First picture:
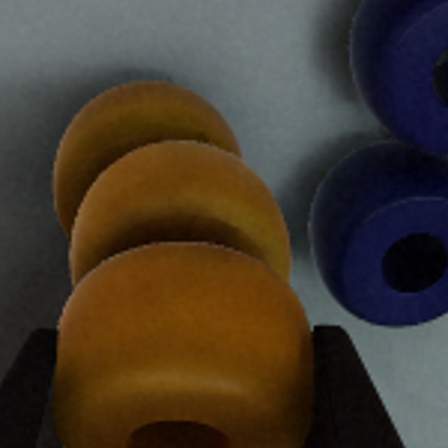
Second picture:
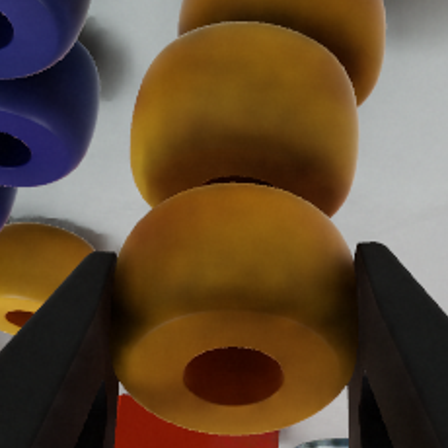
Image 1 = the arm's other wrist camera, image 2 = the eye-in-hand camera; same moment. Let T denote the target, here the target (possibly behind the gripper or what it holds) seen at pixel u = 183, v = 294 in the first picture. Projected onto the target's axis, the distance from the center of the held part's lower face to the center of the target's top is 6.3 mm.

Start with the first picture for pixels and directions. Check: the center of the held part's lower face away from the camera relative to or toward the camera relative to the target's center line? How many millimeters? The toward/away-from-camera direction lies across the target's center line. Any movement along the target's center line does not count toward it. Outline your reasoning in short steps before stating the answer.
The first picture: leading end at (186, 308), target at (183, 294)
The second picture: leading end at (235, 253), target at (239, 199)
Let g be the gap along the axis, d the offset away from the first picture's camera, and s the offset to the right in the first picture
s ≈ 0.2 mm
In the first picture it looks 1.7 mm out along the axis: 0.56 g + 0.83 d = 1.7
In the second picture it looks 6.5 mm out along the axis: 0.87 g - 0.49 d + 0.08 s = 6.5
Solving: g = 6.2 mm, d = -2.2 mm
=> toward, 2.2 mm
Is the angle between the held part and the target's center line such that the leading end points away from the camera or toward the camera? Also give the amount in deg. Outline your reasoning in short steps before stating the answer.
If it were straight, the held part would be seen about 35° from end-on
It's seen about 52° from end-on
Its rear end leans 52 - 35 = 17° away from the camera, so its leading end points toward the camera
=> toward, 17°
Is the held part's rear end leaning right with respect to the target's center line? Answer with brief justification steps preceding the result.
Leading end at (186, 308)
10 mm back along its center line: (182, 380)
If it were straight, that would be at (190, 362)
The difference has a component of 9.6 px left
At about 9.41 px/mm, that's 9.6 / 9.41 = 1.0 mm
Its rear end leans asin(1.0 / 10) = 6° that way, so its leading end points right
=> no
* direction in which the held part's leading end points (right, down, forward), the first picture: [0.06, -0.59, 0.80]
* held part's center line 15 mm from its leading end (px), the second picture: (233, 352)
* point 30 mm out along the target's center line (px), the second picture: (216, 438)
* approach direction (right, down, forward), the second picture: [0.11, -0.76, 0.64]
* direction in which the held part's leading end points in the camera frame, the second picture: [0.06, -0.55, 0.84]
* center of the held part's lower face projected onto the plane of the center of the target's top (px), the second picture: (239, 208)
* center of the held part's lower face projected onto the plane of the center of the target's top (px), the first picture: (184, 279)
